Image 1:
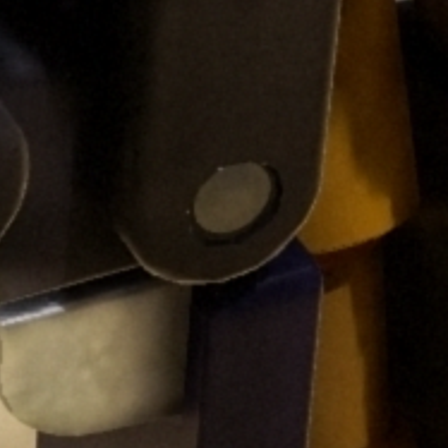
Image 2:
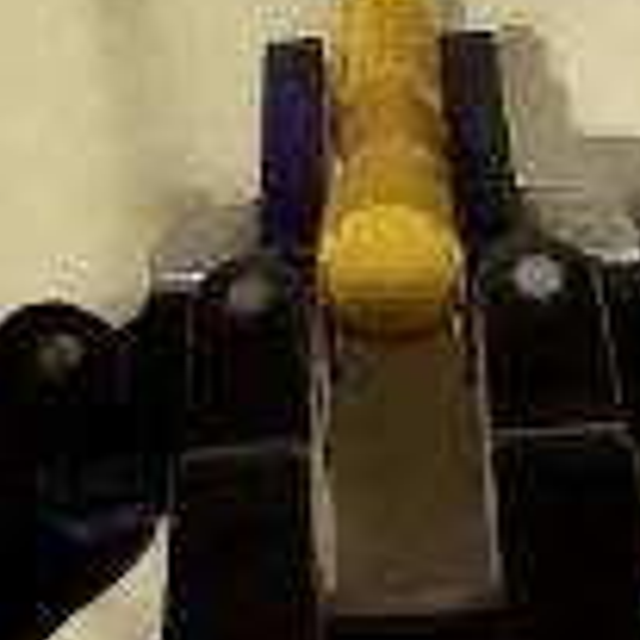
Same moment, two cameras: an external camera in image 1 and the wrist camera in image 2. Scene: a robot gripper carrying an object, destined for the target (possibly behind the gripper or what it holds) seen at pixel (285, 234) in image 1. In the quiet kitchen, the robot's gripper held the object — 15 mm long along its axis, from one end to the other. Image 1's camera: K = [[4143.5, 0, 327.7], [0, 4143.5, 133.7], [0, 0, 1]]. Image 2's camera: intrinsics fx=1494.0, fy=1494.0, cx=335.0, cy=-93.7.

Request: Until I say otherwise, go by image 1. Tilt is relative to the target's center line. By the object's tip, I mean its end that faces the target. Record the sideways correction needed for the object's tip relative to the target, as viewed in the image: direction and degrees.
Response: Left, 4°
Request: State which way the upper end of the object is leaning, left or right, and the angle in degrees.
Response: Left, 4 degrees
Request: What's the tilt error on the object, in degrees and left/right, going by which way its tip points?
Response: 4° right
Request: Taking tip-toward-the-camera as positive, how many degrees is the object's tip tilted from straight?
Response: 8 degrees
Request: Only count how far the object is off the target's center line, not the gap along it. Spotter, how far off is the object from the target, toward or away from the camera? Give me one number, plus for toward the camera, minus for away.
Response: +3.1 mm
